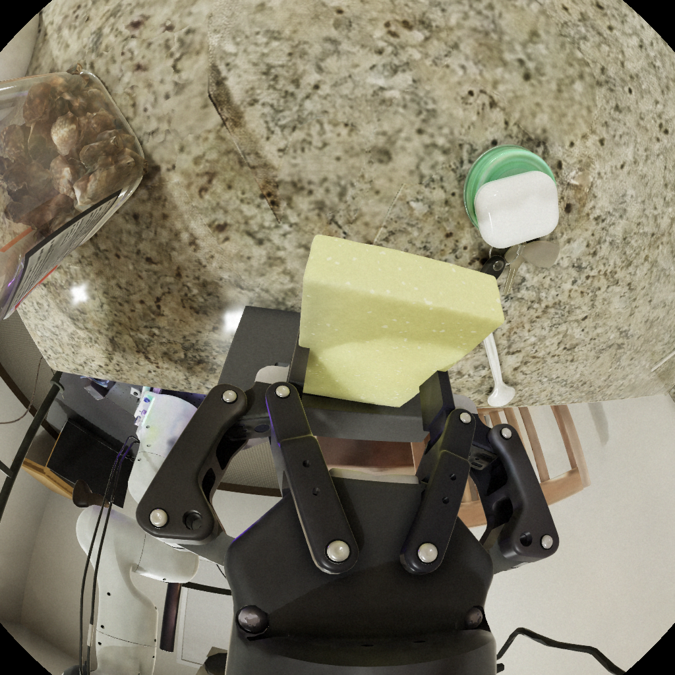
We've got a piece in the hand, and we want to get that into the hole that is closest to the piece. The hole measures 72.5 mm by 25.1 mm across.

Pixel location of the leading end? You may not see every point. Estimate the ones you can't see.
x=350, y=385
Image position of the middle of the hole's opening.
x=327, y=382
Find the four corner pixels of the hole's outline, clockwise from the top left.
x=275, y=361, x=379, y=374, x=382, y=403, x=269, y=390
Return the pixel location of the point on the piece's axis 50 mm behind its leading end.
x=368, y=355
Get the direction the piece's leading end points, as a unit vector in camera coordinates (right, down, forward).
[-0.14, 0.45, 0.88]
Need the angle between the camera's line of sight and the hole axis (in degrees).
40 degrees
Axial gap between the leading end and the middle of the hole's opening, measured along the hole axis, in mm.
4.1 mm
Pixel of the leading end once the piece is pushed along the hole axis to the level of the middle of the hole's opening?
x=349, y=389
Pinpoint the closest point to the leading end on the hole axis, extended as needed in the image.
x=328, y=378
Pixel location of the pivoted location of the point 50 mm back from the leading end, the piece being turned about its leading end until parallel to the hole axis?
x=369, y=327
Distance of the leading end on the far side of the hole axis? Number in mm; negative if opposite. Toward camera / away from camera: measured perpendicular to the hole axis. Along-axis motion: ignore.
-0.8
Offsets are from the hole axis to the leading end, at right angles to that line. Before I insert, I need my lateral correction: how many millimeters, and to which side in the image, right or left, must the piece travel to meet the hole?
15.1 mm, left
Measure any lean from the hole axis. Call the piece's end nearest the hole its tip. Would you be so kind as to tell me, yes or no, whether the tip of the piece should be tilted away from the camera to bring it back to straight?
No
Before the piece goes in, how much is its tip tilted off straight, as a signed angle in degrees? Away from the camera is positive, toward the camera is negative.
+21°
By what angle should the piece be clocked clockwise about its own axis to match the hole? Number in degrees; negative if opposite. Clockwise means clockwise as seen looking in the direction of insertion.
-4
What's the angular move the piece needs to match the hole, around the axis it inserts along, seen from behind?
4 degrees counterclockwise
